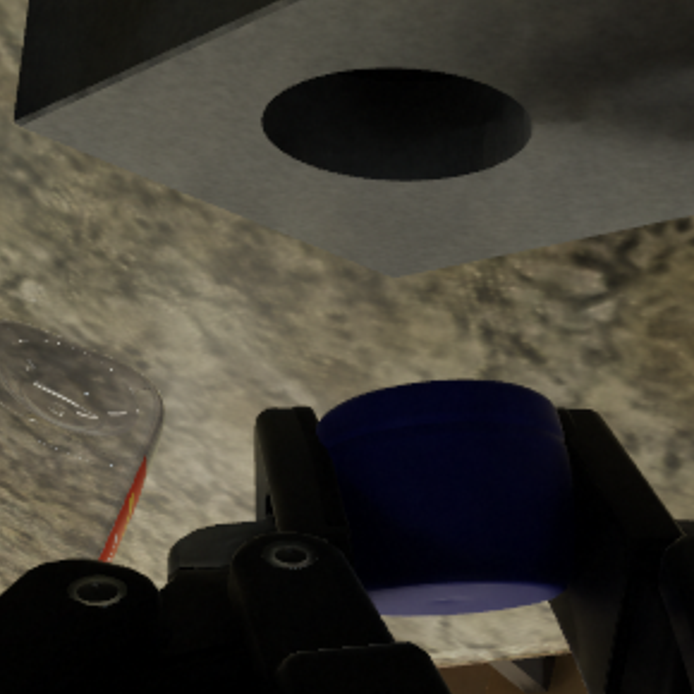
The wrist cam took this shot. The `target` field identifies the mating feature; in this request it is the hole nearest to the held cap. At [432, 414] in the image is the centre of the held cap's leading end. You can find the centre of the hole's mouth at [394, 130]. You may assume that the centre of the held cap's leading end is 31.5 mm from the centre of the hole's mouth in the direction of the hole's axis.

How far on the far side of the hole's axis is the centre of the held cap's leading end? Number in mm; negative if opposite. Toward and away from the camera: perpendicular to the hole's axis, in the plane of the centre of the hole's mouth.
13.9
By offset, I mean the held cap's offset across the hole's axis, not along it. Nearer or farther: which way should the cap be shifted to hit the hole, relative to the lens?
Nearer
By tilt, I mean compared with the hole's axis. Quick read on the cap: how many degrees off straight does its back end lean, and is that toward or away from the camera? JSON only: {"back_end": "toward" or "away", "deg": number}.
{"back_end": "toward", "deg": 5}
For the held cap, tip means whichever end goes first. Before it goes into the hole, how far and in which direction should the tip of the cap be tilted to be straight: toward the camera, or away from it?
5° toward the camera
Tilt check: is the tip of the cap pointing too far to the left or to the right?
left
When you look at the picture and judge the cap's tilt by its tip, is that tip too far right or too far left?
The tip is too far left.
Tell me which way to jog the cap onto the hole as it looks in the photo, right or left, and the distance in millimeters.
Left, 6.7 millimeters
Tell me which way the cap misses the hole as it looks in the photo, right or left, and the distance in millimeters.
Right, 6.7 millimeters
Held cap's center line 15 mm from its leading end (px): [444, 532]
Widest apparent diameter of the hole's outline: 271 px
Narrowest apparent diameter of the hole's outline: 113 px
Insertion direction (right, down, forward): [0.09, -0.98, 0.20]
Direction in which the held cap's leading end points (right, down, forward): [-0.04, -0.95, 0.30]
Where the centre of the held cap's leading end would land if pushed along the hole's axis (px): [446, 176]
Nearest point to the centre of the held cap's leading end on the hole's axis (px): [378, 385]
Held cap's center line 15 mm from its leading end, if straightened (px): [426, 533]
